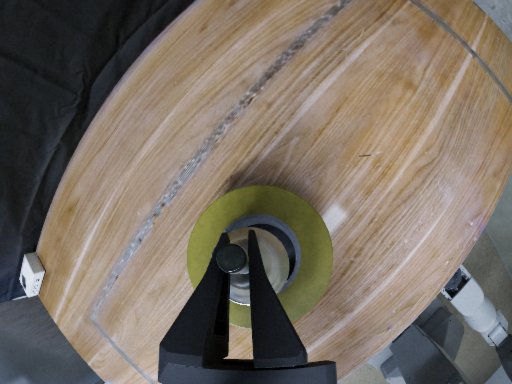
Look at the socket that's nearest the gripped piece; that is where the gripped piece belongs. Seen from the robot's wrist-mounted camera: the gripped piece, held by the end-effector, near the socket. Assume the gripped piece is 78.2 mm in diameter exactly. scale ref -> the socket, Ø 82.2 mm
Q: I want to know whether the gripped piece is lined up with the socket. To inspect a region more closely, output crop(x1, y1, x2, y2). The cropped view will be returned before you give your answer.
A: crop(160, 130, 360, 330)
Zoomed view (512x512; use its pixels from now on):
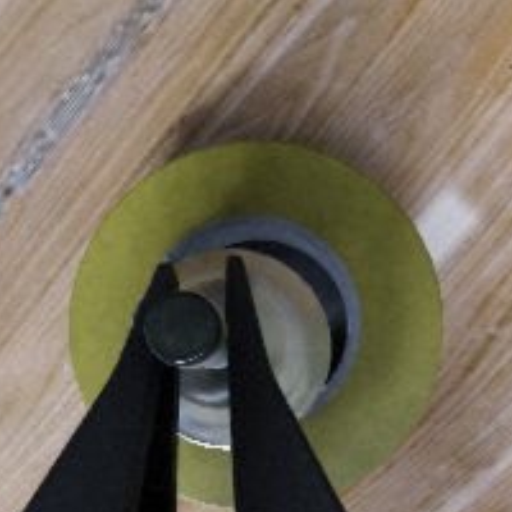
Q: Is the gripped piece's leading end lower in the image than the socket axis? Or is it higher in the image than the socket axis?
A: lower
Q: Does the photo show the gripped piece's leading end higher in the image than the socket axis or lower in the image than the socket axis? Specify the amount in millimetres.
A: lower, 11.0 mm
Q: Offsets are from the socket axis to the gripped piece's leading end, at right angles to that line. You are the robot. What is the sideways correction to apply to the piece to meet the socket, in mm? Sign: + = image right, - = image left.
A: +5.9 mm
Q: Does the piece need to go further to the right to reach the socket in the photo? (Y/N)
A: Y
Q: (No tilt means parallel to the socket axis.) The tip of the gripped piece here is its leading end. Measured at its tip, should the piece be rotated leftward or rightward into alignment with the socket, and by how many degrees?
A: Rightward, 5°
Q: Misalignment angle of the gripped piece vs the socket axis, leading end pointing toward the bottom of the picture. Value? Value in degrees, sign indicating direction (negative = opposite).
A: 0
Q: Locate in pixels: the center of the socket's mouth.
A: [248, 322]
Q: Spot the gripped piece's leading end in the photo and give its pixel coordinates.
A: [228, 348]
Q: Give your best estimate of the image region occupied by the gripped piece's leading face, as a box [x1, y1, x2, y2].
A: [129, 249, 330, 447]
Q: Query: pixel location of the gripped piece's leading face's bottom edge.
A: [228, 448]
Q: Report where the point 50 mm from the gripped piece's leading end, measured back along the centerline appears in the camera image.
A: [217, 343]
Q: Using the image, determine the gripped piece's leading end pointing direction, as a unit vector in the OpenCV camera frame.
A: [0.04, 0.34, 0.94]
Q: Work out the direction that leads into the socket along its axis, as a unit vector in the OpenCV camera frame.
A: [0.13, 0.34, 0.93]
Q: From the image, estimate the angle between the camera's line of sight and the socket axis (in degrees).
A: 9°
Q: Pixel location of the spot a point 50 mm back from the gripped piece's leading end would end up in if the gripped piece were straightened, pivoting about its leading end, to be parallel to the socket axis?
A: [201, 343]
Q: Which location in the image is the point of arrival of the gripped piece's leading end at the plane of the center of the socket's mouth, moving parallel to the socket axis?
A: [234, 349]
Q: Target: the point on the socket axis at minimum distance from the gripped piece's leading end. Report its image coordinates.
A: [243, 319]
